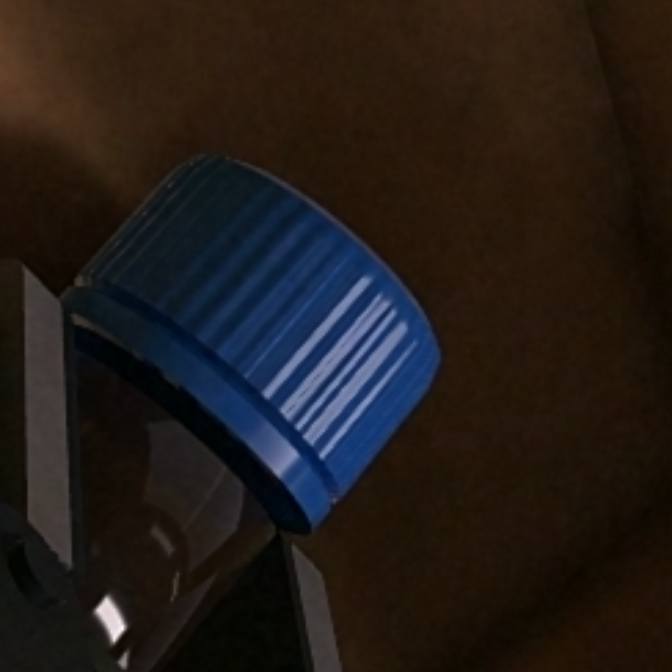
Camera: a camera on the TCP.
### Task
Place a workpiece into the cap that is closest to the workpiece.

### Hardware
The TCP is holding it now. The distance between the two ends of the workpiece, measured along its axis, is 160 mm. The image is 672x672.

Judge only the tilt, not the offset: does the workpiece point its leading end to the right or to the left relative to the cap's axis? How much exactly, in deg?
0°
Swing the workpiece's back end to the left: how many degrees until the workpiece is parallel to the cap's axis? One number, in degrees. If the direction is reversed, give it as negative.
0
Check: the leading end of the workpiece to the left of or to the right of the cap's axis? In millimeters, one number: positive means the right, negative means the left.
0
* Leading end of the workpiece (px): [162, 440]
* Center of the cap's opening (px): [177, 422]
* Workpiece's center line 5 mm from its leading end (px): [125, 483]
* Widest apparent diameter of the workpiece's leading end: 291 px
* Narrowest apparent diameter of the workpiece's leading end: 46 px
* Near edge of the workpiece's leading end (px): [178, 421]
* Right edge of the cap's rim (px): [292, 520]
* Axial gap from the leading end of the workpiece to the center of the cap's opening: 2 mm
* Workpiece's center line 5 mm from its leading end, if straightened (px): [125, 484]
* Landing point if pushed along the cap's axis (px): [178, 422]
